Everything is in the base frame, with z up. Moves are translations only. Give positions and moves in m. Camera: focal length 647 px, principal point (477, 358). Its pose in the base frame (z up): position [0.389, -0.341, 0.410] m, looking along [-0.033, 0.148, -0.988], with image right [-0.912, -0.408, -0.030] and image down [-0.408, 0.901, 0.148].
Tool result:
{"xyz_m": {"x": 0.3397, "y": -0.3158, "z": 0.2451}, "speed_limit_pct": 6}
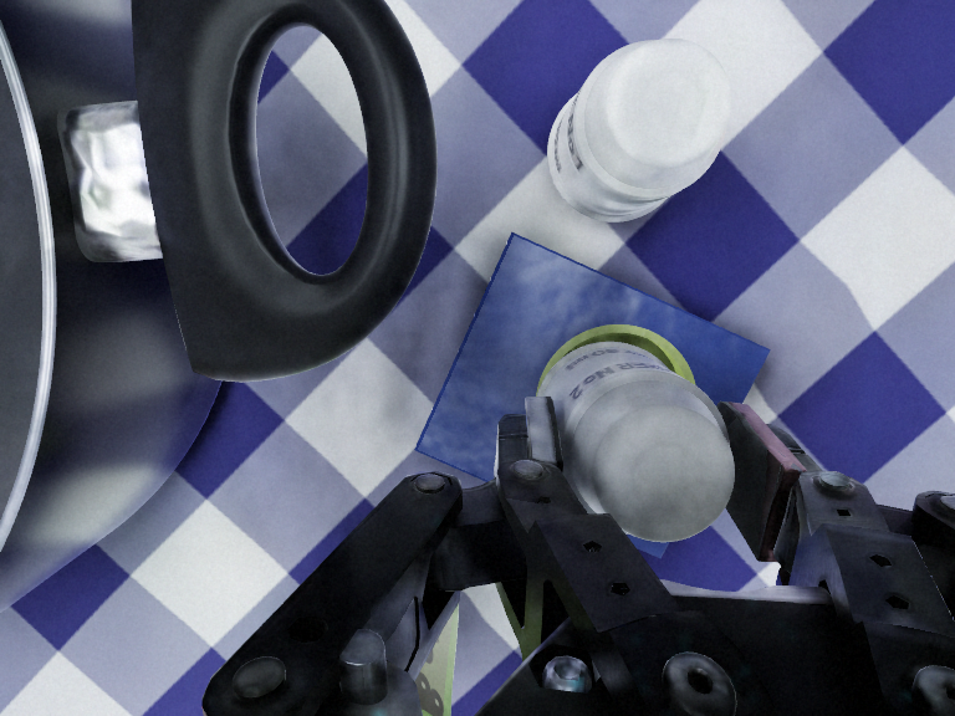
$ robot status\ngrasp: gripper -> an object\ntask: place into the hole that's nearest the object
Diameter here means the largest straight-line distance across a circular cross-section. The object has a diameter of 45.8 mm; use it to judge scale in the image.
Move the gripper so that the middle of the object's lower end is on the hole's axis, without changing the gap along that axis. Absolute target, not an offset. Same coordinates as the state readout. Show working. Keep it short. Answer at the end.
Now at {"x": 0.3397, "y": -0.3158, "z": 0.2451}
Move by {"x": -0.0045, "y": -0.0023, "z": 0.0000}
x: 0.3397 - 0.0045 = 0.3352
y: -0.3158 - 0.0023 = -0.3181
z: 0.2451 + 0.0000 = 0.2451
=> {"x": 0.3352, "y": -0.3181, "z": 0.2451}
